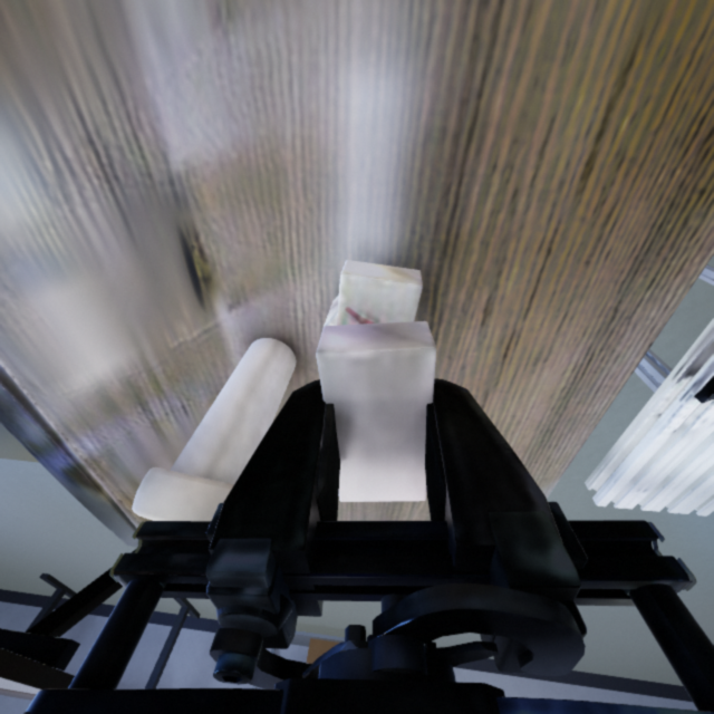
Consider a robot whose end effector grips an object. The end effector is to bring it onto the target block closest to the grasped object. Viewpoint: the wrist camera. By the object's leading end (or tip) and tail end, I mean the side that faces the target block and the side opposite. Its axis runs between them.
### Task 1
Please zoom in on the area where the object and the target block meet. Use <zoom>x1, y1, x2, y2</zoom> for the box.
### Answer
<zoom>240, 250, 530, 540</zoom>
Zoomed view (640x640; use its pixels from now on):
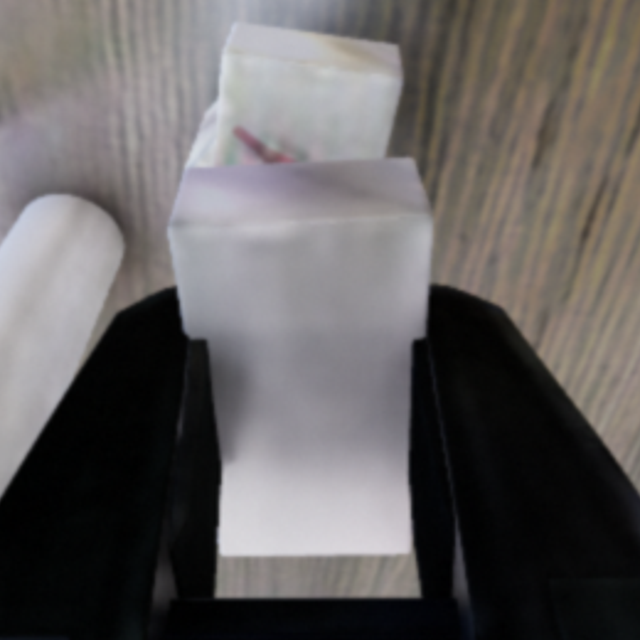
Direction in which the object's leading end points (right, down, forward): [0.04, -0.52, 0.85]
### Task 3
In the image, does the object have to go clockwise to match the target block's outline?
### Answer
Yes.
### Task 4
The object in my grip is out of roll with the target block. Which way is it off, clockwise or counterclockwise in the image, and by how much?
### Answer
Counterclockwise, by 11°.
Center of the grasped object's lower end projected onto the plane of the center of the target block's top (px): (313, 226)
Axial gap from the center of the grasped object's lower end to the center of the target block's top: 0.0290 m
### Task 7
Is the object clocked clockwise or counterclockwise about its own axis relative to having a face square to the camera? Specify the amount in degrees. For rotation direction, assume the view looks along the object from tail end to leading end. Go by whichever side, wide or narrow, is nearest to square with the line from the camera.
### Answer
Counterclockwise, 1°
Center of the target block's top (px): (289, 219)
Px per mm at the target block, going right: 5.5
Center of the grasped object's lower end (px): (305, 340)
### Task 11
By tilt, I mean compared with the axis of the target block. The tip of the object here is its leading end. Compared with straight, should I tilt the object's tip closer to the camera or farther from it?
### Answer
Closer to the camera.
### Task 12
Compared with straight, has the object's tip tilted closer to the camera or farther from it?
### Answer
Farther from the camera.
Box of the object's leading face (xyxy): [183, 154, 413, 476]
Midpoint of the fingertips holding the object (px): (305, 362)
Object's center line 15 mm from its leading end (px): (308, 416)
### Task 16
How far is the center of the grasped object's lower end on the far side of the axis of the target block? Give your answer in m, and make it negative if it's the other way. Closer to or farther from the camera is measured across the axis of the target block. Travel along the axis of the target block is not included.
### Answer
0.0011
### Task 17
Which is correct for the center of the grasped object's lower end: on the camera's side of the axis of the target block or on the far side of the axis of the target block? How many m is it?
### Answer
Far side, 0.0011 m
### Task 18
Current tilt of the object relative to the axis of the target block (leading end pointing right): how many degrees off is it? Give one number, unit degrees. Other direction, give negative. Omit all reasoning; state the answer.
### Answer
-4
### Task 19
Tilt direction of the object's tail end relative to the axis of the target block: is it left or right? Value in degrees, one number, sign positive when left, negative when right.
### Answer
-4
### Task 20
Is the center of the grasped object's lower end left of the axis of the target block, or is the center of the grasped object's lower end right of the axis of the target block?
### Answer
Right
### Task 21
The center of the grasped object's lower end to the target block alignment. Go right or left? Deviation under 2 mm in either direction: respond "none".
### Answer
Left
